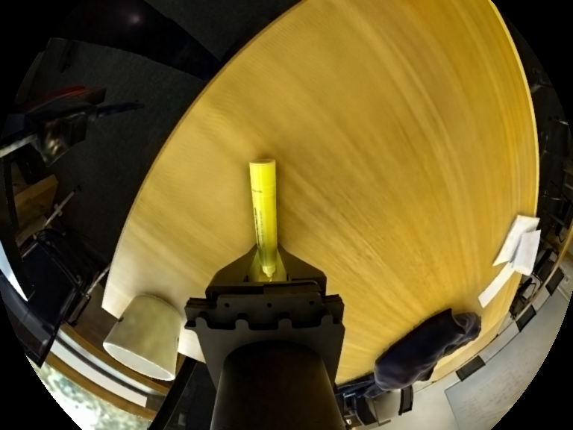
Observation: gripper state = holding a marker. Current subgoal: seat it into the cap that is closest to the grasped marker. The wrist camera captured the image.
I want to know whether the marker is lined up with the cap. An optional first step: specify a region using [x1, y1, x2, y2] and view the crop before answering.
[220, 230, 320, 330]
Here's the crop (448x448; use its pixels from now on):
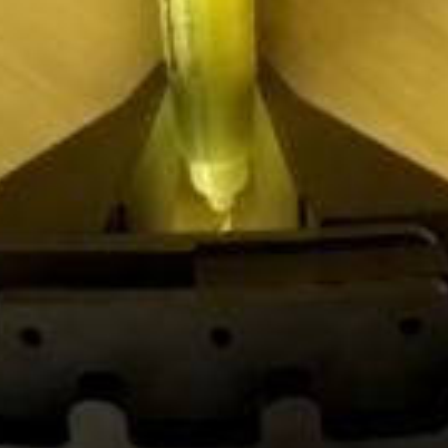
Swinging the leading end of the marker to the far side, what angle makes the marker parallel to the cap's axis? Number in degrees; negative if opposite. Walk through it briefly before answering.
If it were straight, the marker would be seen about 45° from end-on
It's seen about 46° from end-on
Its rear end leans 46 - 45 = 1° to the far side, so its leading end points to the near side
Answer: 1
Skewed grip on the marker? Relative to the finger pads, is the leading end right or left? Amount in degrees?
right, 2 degrees
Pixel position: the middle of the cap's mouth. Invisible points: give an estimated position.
(192, 214)
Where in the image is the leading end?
(222, 208)
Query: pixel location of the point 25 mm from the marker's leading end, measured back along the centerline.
(214, 118)
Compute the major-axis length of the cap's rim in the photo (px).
59 px
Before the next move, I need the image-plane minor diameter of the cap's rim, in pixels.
41 px
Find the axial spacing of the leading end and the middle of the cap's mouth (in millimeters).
0.7 mm
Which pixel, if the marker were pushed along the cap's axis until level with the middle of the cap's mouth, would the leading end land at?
(222, 211)
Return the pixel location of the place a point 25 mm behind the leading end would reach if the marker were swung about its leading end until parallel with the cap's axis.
(214, 119)
